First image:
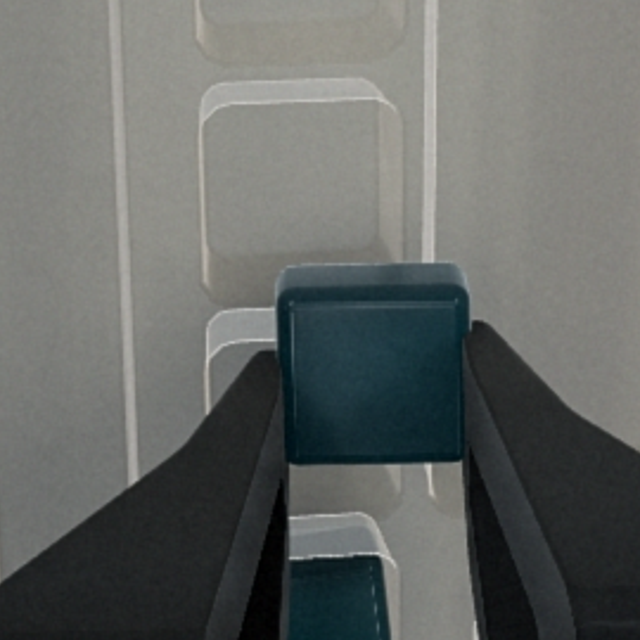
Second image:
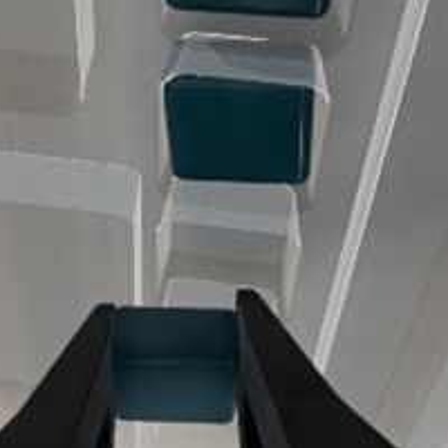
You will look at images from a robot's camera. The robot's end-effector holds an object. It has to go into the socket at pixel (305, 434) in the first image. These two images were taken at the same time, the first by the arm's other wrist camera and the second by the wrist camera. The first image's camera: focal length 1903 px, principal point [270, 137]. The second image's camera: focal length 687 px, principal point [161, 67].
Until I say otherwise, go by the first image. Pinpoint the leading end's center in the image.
[371, 345]
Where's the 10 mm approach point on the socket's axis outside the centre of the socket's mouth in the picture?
[315, 476]
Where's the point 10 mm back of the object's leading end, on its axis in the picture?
[374, 383]
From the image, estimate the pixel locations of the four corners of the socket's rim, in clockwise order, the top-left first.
[204, 344], [404, 335], [401, 520], [208, 531]
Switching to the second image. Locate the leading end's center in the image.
[175, 337]
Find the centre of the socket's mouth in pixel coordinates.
[224, 278]
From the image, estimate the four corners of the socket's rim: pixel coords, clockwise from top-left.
[155, 220], [305, 239], [285, 330], [153, 312]
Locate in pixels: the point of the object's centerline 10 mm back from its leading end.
[174, 396]
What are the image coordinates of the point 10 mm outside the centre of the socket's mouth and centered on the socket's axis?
[219, 334]
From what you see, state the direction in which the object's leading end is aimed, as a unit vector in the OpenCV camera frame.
[0.03, -0.60, 0.80]
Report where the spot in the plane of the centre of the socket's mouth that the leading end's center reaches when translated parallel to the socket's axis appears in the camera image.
[178, 317]
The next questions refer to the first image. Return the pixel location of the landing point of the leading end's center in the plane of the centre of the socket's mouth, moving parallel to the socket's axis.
[366, 331]
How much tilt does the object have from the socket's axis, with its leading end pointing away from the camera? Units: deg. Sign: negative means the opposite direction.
+3
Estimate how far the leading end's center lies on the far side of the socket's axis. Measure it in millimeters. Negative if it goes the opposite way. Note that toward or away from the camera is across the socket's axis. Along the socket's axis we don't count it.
-9.9
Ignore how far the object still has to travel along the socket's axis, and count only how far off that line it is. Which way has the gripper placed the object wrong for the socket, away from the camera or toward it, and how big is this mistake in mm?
Toward the camera, 9.9 mm.
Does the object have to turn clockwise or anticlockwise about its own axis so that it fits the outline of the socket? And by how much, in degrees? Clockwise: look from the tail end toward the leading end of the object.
1 degree clockwise
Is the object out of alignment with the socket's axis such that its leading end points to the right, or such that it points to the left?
right
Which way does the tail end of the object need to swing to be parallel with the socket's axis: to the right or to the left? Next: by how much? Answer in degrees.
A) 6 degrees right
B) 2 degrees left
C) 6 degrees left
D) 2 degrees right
A
